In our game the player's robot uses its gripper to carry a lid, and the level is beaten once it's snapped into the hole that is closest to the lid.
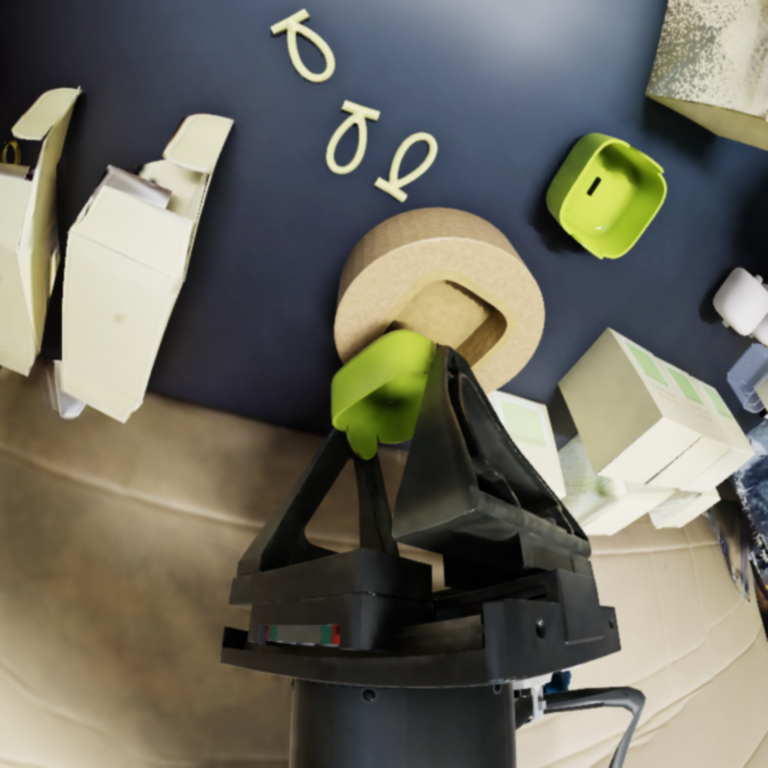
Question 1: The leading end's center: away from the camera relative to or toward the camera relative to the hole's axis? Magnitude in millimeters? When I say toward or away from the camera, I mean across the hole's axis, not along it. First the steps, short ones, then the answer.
Leading end at (393, 366), hole at (442, 337)
Gap along the axis ≈ 11.4 mm
Pushed straight in, it lands at (392, 347)
Its miss has a component of 3.3 px away from the camera
Scale that way ≈ 1.85 px/mm
Offset = 3.3 / 1.85 = 1.8 mm
=> 1.8 mm away
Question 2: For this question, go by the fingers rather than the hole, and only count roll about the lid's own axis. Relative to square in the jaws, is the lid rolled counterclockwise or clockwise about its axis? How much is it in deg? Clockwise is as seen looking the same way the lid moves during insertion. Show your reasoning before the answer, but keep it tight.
Across its leading end, its midline runs from (359, 389) to (432, 339)
Square in the fingers, that would run from (360, 390) to (431, 338)
So it's rolled about 2° clockwise
=> 2° clockwise
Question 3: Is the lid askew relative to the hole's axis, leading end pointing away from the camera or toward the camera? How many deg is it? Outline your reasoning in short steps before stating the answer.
If it were straight, the lid would be seen about 43° from end-on
It's seen about 55° from end-on
Its tail end leans 55 - 43 = 12° away from the camera, so its leading end points toward the camera
=> 12° toward
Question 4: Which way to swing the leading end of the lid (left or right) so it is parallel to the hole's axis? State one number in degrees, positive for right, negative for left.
5
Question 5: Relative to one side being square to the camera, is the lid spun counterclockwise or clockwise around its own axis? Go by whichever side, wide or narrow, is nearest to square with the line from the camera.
counterclockwise
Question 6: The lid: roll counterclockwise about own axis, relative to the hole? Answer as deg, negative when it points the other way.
-11
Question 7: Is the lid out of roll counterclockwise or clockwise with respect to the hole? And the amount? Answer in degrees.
11° clockwise
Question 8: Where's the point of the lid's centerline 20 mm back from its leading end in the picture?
(402, 409)
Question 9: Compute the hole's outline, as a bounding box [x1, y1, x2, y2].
[378, 279, 505, 383]
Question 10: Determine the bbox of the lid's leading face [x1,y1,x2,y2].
[335, 326, 449, 397]
